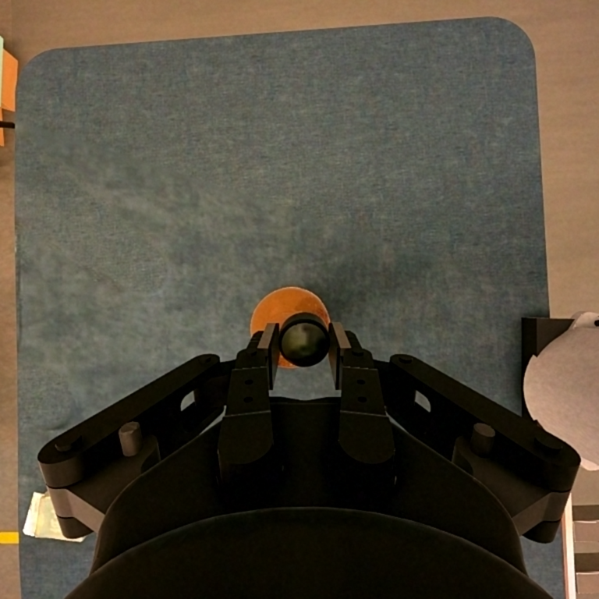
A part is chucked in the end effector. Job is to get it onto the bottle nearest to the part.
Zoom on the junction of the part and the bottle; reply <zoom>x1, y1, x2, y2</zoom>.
<zoom>210, 270, 340, 400</zoom>
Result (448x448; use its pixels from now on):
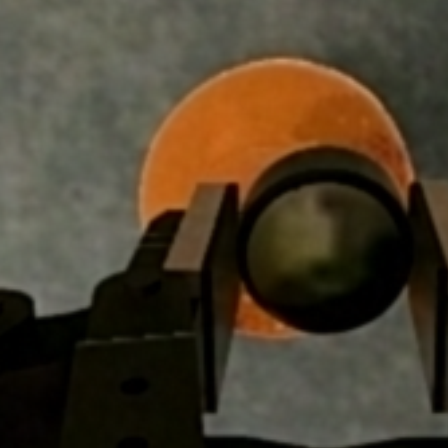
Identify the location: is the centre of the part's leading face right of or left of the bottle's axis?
Right
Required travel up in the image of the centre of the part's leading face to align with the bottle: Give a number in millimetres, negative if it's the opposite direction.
0
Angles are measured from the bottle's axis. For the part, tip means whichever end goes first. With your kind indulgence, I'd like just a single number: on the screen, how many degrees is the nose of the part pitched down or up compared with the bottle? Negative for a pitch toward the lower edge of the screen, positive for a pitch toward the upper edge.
+15.5°
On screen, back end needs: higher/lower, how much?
Higher, 15.5°
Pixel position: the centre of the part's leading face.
(324, 223)
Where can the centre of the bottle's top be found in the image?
(263, 218)
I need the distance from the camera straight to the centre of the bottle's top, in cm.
17.2 cm
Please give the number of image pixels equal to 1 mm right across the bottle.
5.4
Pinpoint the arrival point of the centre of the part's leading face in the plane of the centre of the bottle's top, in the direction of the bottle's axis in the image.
(324, 220)
